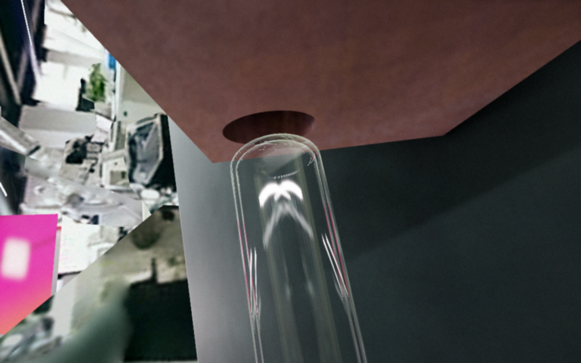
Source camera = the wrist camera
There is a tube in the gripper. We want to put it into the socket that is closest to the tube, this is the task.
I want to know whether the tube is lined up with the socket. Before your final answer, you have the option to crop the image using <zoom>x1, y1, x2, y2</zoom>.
<zoom>100, 50, 410, 360</zoom>
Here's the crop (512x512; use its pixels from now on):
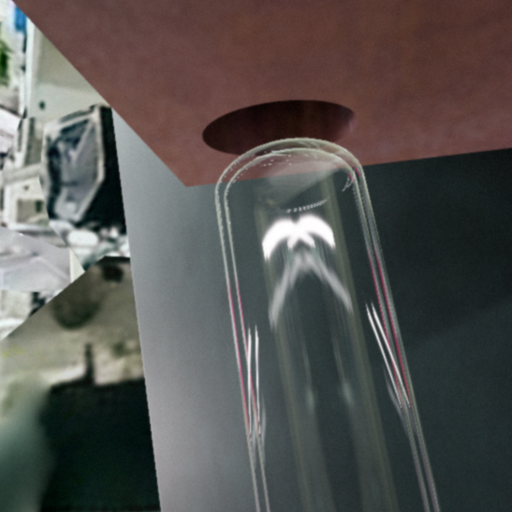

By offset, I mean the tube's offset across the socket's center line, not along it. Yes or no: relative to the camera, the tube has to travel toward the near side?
Yes

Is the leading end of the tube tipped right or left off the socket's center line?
left

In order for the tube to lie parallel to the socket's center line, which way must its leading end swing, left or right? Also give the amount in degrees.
3 degrees right

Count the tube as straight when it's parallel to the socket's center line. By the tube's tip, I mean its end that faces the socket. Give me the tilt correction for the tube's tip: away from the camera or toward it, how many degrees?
Toward the camera, 4°

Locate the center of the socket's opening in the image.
x=281, y=131

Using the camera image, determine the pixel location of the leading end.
x=283, y=148

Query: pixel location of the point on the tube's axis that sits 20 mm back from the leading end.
x=308, y=289

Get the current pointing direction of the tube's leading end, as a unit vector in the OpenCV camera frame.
[-0.18, -0.94, 0.28]

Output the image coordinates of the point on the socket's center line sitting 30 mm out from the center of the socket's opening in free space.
x=308, y=360

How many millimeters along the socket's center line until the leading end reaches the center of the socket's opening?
1.6 mm

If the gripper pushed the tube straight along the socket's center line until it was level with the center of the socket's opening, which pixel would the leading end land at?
x=281, y=138

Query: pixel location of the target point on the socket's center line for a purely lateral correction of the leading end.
x=282, y=142

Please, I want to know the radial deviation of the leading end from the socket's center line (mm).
2.3

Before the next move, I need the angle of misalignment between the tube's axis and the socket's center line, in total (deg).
5
